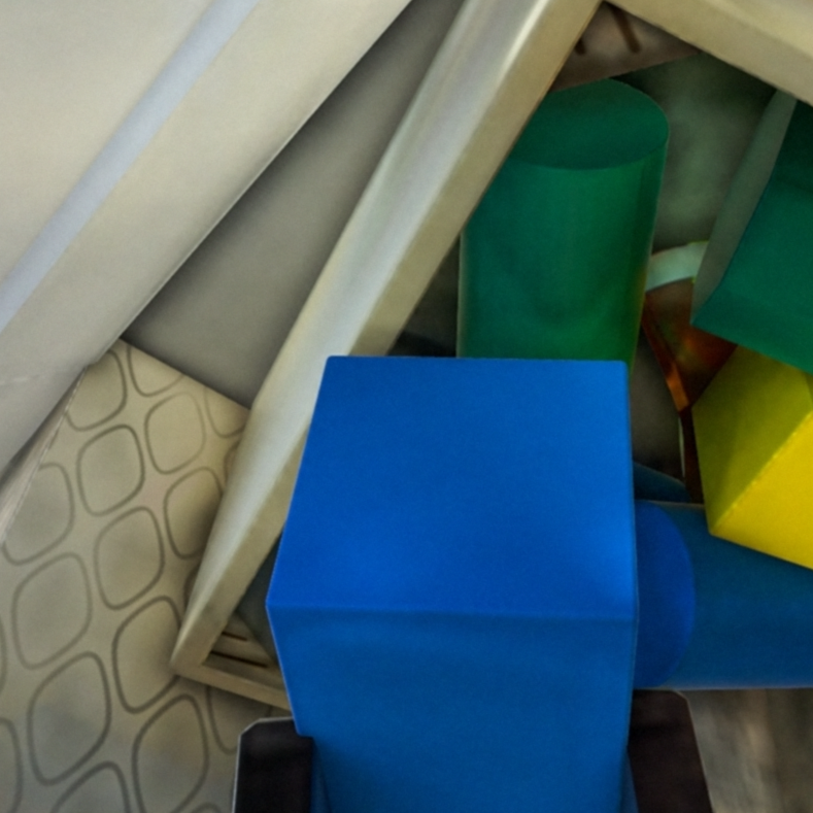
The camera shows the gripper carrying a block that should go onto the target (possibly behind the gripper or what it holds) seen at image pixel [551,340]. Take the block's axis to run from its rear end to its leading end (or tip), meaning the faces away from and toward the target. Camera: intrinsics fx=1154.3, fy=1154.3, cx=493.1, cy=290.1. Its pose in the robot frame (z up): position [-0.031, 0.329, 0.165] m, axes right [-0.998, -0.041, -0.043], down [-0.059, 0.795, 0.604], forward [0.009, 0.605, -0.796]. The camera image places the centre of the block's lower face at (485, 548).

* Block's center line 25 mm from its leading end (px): (468, 759)
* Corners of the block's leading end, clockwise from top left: (326, 352), (627, 358), (605, 697), (379, 689)
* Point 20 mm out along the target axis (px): (550, 435)
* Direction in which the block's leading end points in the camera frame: [0.06, -0.63, 0.77]
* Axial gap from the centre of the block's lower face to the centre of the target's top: 46.4 mm
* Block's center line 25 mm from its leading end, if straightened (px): (472, 754)
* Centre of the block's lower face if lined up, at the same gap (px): (550, 595)
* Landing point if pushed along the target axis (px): (500, 297)

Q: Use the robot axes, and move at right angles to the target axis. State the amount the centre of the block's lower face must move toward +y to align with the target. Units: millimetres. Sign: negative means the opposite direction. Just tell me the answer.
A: 7.6

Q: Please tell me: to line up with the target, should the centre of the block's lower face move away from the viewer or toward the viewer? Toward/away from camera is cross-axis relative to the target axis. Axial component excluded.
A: Away

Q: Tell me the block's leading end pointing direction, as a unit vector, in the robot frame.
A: [-0.01, -0.04, -1.00]

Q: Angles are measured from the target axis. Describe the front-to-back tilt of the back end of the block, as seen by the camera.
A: Leaning away from the camera

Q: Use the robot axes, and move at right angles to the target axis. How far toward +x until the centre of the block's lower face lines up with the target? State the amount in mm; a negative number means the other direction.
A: -7.9

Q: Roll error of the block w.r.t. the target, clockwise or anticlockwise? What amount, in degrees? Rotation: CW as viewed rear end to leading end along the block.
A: Anticlockwise, 4 deg

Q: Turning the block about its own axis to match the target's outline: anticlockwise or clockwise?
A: Clockwise

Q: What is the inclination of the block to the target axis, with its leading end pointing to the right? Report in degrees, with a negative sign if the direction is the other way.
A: 1

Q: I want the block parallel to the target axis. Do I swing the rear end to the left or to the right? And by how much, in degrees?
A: Right, 1 deg

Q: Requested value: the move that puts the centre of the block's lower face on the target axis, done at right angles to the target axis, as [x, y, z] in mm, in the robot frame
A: [-7.9, 7.6, 0.0]

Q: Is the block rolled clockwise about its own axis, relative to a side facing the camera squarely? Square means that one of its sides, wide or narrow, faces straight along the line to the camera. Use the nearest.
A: No

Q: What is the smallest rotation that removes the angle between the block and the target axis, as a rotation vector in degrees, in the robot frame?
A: [2, -1, 0]
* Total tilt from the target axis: 2 deg
